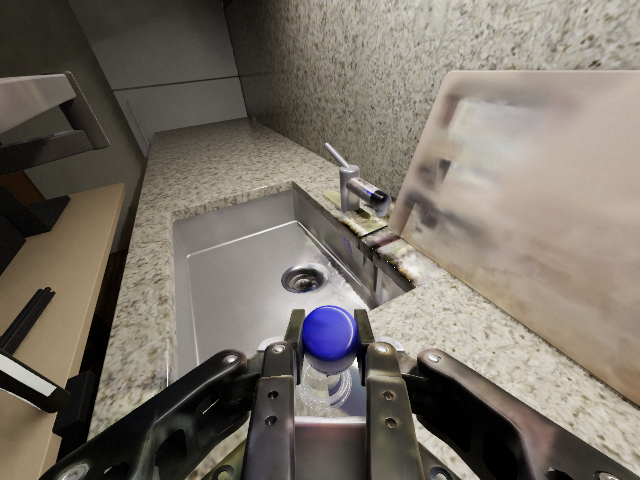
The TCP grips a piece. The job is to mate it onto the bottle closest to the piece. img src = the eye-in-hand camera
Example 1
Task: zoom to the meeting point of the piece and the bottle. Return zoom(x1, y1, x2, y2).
zoom(270, 290, 380, 400)
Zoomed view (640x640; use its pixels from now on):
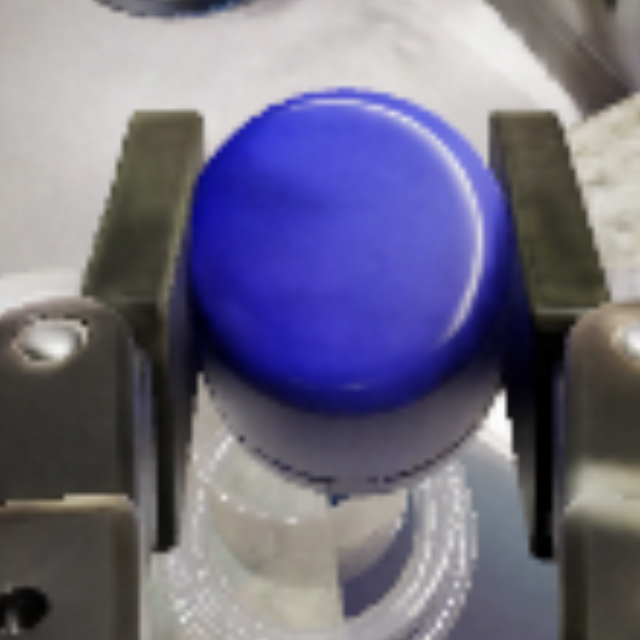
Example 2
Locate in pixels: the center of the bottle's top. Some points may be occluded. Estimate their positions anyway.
(297, 403)
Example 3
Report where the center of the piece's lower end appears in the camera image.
(353, 330)
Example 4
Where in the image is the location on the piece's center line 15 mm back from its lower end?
(347, 266)
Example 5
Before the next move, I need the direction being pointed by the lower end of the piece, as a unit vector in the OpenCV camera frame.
[0.07, 0.70, 0.71]
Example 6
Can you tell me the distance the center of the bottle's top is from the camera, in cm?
16.6 cm
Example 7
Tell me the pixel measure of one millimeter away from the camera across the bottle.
9.5
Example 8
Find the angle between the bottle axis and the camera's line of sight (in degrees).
29
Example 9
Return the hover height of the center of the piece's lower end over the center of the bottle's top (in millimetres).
8.7
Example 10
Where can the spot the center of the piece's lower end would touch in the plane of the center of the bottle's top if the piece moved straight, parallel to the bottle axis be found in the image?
(357, 377)
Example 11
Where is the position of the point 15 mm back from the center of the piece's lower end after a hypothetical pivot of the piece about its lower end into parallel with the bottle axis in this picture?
(344, 240)
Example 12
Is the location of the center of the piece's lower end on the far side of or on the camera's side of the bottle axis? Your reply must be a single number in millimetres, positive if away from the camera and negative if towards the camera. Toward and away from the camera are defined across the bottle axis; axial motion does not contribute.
1.9
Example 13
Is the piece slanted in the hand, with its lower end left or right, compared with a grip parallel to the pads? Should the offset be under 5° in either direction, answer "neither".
neither
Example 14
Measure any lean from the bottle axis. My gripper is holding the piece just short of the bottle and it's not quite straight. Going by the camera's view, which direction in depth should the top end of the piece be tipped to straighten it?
Away from the camera
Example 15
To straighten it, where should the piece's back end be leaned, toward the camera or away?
It should be leaned away from the camera.
